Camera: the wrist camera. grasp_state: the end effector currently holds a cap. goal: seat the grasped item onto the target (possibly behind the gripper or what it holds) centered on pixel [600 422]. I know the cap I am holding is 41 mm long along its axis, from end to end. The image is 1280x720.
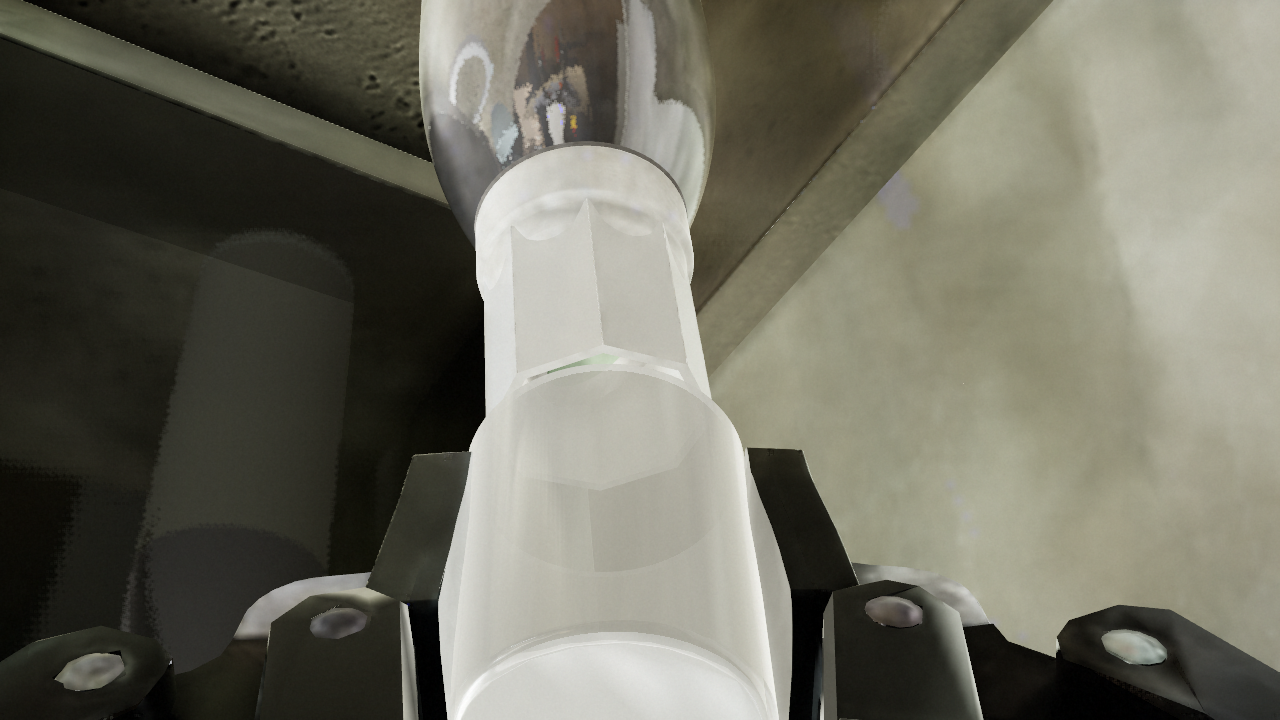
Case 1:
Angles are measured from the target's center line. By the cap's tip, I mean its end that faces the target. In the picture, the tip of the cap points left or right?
right
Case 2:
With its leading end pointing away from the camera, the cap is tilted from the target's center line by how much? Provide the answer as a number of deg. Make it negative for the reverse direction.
13
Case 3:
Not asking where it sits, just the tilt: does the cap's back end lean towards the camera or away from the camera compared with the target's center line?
Towards
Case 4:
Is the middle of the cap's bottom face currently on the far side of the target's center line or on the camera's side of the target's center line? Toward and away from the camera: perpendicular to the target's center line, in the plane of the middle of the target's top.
Far side
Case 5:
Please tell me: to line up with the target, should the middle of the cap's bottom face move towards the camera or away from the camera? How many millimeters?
Towards, 1.7 mm
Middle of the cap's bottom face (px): (606, 477)
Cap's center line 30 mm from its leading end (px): (611, 661)
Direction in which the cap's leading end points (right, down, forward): [-0.04, -0.57, 0.82]
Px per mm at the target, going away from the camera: 4.8
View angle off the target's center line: 51 deg
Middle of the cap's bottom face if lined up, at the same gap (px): (605, 470)
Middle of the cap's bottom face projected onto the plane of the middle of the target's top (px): (601, 430)
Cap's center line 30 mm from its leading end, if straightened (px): (628, 695)
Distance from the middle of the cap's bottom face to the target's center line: 1.7 mm
